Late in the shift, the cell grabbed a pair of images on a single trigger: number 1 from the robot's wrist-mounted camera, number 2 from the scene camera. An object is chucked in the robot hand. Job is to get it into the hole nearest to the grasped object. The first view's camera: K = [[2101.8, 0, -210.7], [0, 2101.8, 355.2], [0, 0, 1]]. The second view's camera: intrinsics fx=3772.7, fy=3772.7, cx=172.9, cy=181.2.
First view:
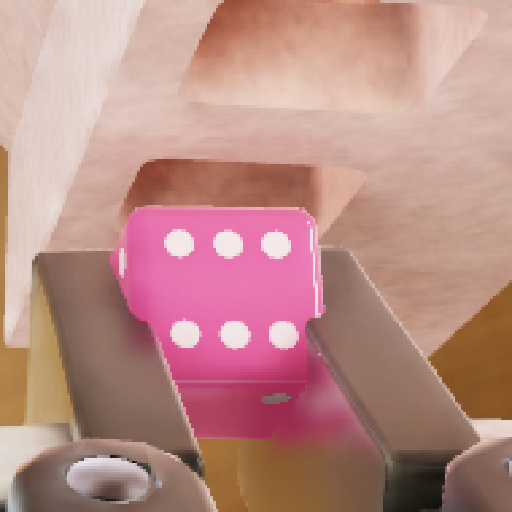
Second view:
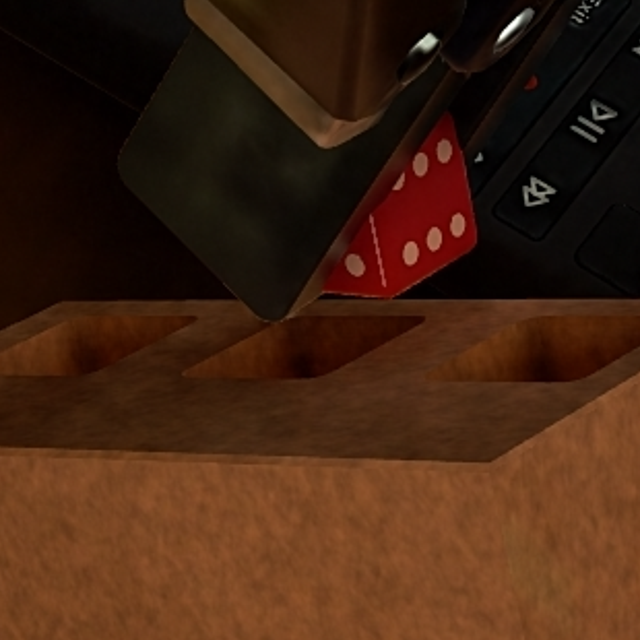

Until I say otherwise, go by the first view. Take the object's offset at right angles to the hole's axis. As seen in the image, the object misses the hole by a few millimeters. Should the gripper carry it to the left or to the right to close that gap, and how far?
To the right, 2 mm
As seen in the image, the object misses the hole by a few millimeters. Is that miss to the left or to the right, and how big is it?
To the left, 2 mm
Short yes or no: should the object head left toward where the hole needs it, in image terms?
No
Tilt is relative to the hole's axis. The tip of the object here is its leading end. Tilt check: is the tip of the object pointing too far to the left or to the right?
left
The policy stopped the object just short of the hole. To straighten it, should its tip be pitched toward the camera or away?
Its tip should be pitched toward the camera.
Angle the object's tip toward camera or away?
toward
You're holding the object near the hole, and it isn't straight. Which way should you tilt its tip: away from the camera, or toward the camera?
toward
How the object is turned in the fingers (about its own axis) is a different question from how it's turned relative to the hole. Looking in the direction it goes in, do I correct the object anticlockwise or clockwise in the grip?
anticlockwise
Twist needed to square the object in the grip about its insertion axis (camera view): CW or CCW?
CCW
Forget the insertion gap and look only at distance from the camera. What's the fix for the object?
Move it away from the camera.
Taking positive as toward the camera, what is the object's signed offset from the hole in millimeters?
+8 mm
